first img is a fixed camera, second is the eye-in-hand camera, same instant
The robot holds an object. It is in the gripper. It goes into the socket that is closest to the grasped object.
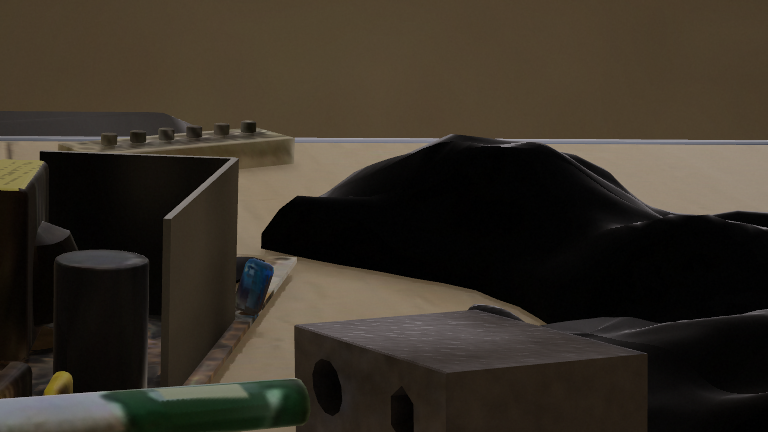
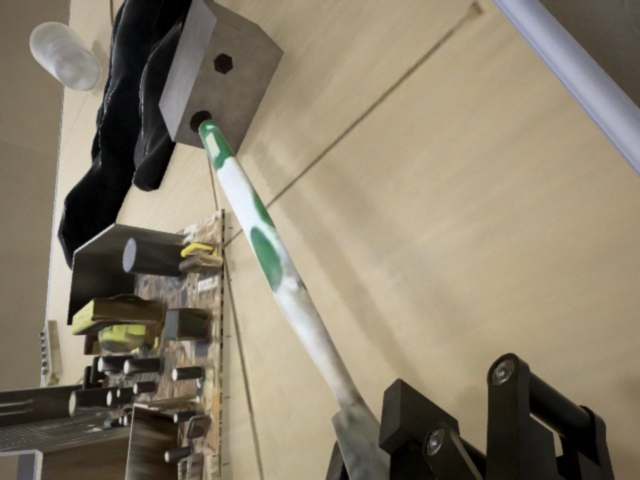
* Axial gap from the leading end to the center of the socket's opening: 6 mm
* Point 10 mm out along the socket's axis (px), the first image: (280, 391)
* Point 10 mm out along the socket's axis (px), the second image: (205, 131)
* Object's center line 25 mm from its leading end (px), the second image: (220, 153)
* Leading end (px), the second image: (207, 128)

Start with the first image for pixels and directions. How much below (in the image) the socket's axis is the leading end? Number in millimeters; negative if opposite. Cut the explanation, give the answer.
+2
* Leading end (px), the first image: (299, 401)
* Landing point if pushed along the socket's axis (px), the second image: (204, 123)
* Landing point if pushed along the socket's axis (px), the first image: (327, 398)
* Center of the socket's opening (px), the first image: (327, 387)
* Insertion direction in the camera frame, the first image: [0.90, -0.05, 0.44]

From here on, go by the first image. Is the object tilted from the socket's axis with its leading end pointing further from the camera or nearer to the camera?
Further
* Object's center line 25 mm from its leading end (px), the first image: (180, 411)
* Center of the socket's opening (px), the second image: (200, 121)

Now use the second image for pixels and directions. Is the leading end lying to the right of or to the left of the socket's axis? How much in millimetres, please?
Right, 2 mm

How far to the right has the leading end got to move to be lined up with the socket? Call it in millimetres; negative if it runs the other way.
-2

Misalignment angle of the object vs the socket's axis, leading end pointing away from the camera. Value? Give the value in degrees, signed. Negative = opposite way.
+2

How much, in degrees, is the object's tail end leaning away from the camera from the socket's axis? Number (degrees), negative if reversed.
-2
